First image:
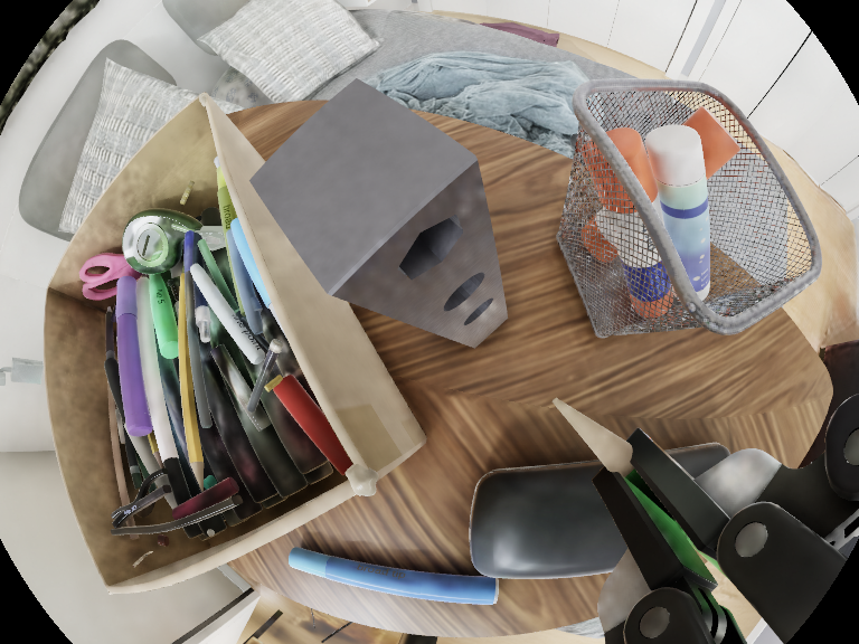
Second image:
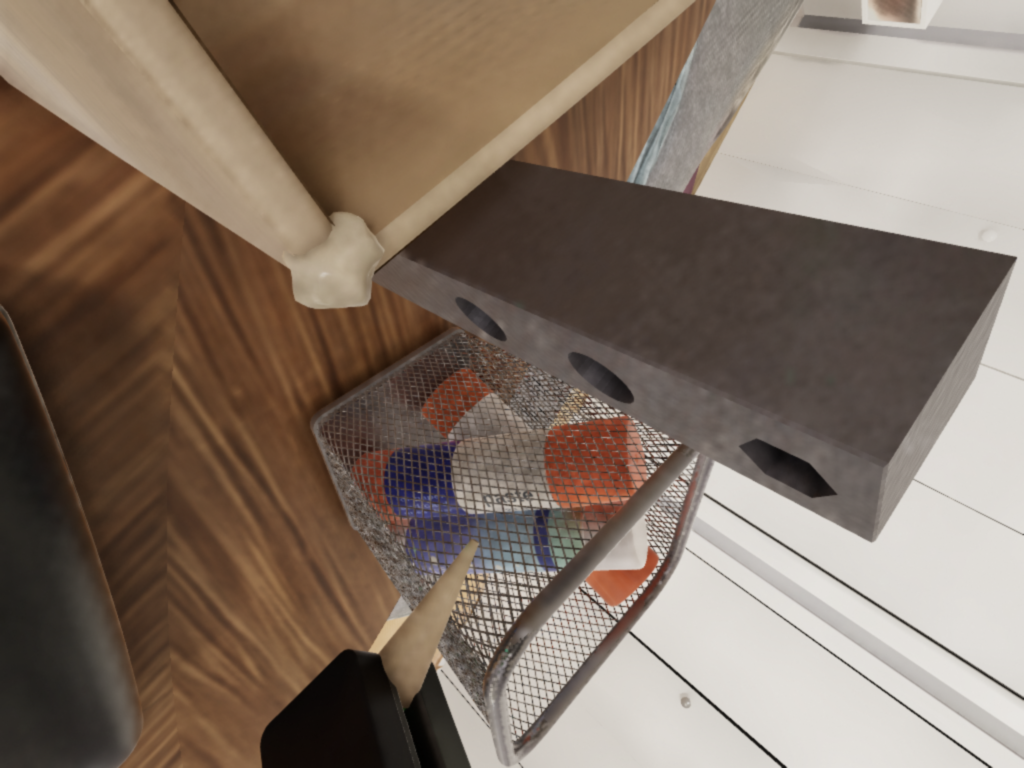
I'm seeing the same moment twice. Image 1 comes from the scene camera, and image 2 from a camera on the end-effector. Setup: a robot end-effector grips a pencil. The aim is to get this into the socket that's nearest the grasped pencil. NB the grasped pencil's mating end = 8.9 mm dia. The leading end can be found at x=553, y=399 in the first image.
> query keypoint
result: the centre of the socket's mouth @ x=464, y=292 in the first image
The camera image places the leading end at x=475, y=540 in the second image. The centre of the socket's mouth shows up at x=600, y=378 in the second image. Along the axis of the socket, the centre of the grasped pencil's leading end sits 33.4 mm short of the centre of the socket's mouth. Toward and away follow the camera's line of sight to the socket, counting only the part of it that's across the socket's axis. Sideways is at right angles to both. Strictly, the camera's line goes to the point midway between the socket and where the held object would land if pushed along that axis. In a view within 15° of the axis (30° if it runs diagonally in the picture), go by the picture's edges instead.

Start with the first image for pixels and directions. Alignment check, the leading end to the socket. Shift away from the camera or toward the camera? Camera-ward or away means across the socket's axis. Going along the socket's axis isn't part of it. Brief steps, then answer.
The first image: leading end at x=553, y=399, socket at x=464, y=292
The second image: leading end at x=475, y=540, socket at x=600, y=378
Let g be the gap along the axis, d the offset away from the first image's camera, and s the offset to the right in the first image
s ≈ -1.3 mm
In the first image it looks 32.1 mm out along the axis: 0.97 g + 0.25 d = 32.1
In the second image it looks -0.1 mm across the axis (right is positive): -0.82 d + 0.58 s = -0.1
Solving: g = 33.3 mm, d = -0.8 mm
So: Away

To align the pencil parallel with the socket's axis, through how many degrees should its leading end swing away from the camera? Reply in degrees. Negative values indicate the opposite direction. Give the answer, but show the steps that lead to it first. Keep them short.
If it were straight, the pencil would be seen about 99° from end-on
It's seen about 96° from end-on
Its tail end leans 99 - 96 = 3° toward the camera, so its leading end points away from the camera
So: -3

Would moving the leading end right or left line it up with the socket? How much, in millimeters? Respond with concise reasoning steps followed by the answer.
Leading end at x=553, y=399, socket at x=464, y=292
Gap along the axis ≈ 33.4 mm
Pushed straight in, it lands at x=459, y=295
Its miss has a component of 5.4 px left
Scale that way ≈ 4.11 px/mm
Offset = 5.4 / 4.11 = 1.3 mm
So: 1.3 mm right

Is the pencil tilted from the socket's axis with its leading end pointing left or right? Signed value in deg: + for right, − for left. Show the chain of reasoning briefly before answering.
Leading end at x=553, y=399
20 mm back along its center line: x=614, y=452
If it were straight, that would be at x=604, y=459
The difference has a component of 11.6 px right
At about 4.27 px/mm, that's 11.6 / 4.27 = 2.7 mm
Its tail end leans asin(2.7 / 20) = 8° that way, so its leading end points left
So: -8

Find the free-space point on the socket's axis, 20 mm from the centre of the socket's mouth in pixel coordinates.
x=520, y=353

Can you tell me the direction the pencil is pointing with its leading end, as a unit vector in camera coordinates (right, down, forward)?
[-0.71, -0.62, 0.33]

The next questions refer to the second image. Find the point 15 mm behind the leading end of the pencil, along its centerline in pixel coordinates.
x=424, y=627

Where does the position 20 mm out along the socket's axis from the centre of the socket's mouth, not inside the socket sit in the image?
x=527, y=472

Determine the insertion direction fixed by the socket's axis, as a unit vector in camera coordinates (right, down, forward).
[0.61, -0.77, 0.18]

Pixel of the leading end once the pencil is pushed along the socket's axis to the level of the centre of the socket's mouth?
x=601, y=375

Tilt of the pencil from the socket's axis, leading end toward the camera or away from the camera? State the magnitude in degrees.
5 deg toward

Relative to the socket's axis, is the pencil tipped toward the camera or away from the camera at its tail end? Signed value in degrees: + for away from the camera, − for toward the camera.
5
